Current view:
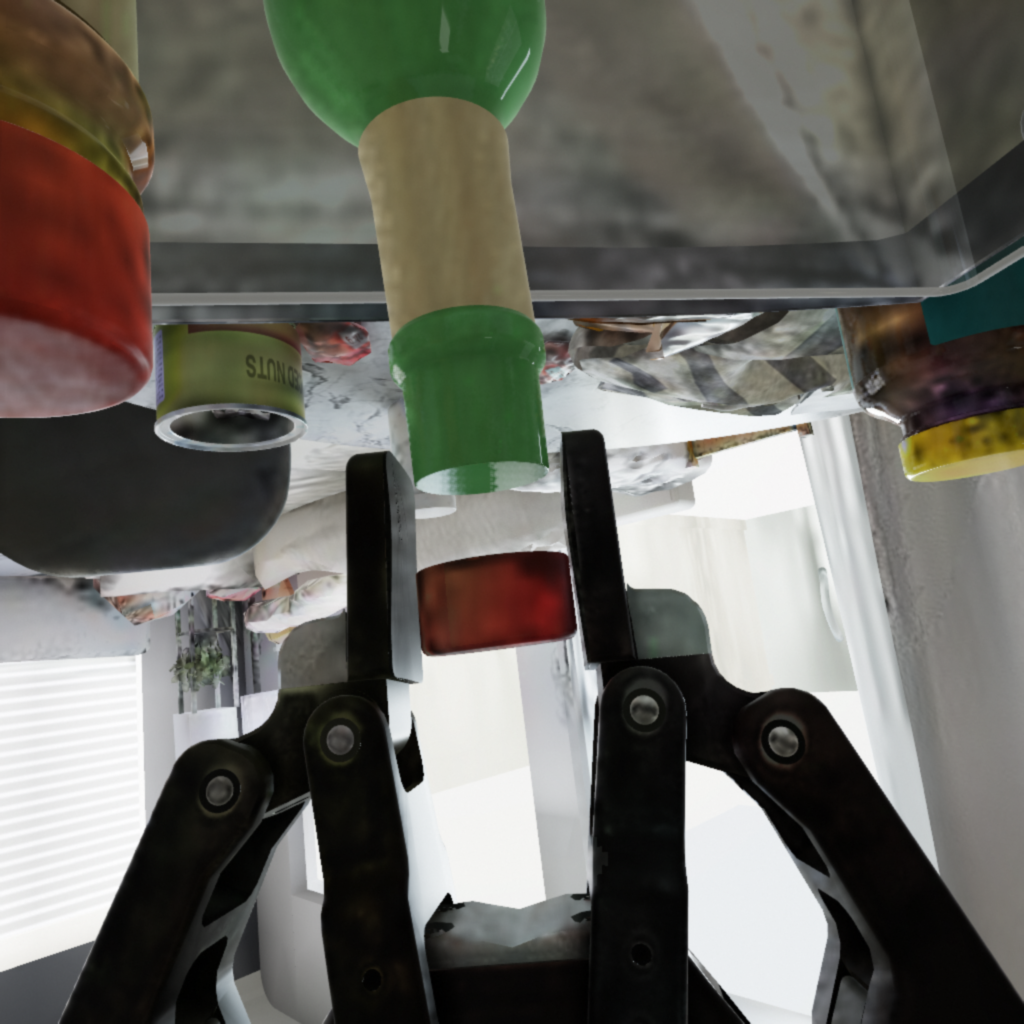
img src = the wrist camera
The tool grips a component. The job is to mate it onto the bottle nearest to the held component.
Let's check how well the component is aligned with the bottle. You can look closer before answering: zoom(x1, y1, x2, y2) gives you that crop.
zoom(340, 390, 640, 690)
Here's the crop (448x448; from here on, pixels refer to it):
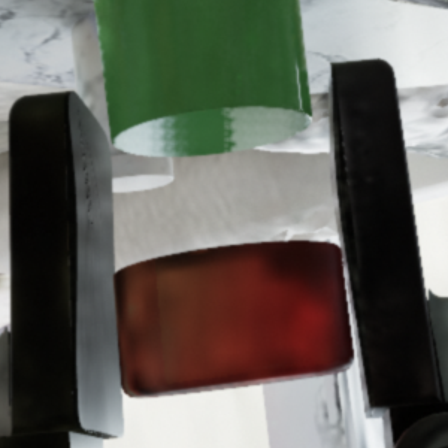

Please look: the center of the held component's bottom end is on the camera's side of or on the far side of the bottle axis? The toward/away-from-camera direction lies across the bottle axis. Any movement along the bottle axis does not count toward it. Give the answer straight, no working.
Far side

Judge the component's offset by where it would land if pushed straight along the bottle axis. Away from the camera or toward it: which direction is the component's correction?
Toward the camera.

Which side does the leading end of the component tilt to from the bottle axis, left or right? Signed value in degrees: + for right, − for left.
-0.4

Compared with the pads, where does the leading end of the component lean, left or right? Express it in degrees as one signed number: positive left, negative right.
+2.0

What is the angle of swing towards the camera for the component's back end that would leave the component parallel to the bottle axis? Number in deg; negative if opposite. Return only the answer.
-1.6

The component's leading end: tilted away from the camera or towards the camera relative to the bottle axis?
Away
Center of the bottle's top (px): (213, 134)
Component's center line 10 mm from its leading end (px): (238, 356)
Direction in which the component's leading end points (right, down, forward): [-0.12, -0.97, 0.21]
